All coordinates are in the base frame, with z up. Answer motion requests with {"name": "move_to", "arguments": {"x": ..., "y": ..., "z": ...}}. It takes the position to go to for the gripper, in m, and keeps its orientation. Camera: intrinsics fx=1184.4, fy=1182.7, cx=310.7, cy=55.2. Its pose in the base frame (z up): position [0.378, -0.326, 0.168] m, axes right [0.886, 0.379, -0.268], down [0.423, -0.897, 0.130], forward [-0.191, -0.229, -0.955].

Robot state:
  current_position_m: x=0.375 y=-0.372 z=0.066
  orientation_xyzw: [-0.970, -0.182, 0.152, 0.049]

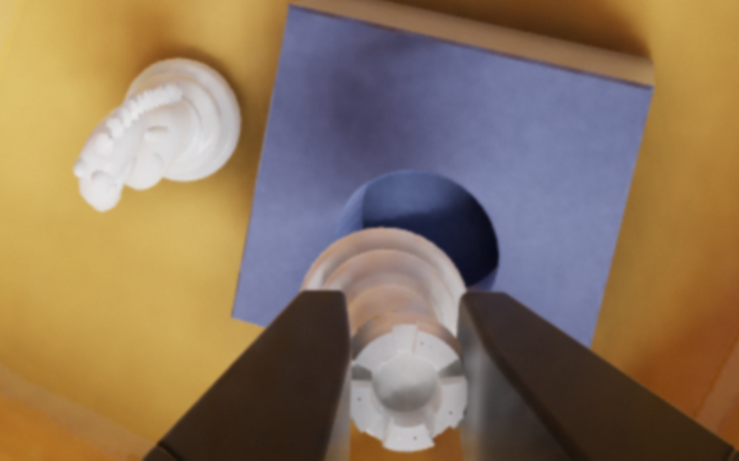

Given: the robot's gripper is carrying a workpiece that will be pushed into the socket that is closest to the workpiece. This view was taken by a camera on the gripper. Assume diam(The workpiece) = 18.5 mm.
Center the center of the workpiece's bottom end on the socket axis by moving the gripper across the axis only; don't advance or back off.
{"name": "move_to", "arguments": {"x": 0.375, "y": -0.372, "z": 0.066}}
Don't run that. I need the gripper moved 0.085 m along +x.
{"name": "move_to", "arguments": {"x": 0.460, "y": -0.372, "z": 0.066}}
